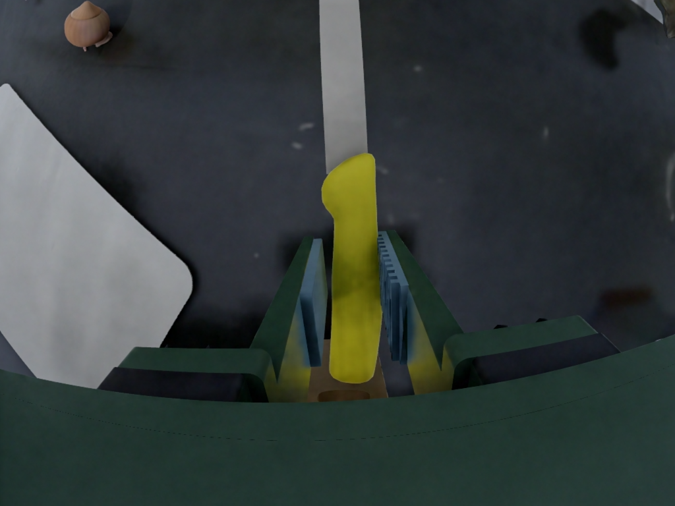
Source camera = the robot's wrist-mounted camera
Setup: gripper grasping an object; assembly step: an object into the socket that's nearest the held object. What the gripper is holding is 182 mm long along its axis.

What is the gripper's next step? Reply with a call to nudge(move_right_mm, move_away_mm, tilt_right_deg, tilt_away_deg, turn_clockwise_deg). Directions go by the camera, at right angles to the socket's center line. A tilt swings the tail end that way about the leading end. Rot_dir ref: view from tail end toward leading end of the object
nudge(-4.3, -0.5, -1, 14, 0)
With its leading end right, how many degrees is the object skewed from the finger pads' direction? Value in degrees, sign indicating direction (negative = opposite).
-4
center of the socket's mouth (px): (343, 397)
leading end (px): (353, 380)
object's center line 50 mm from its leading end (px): (354, 276)
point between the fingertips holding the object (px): (351, 264)
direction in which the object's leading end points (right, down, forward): [0.01, 0.94, 0.34]
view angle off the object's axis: 49°
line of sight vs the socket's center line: 59°
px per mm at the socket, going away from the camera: 1.1
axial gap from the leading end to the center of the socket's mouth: 9 mm
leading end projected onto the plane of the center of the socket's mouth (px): (353, 397)
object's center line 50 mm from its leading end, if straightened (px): (351, 267)
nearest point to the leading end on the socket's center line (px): (343, 381)
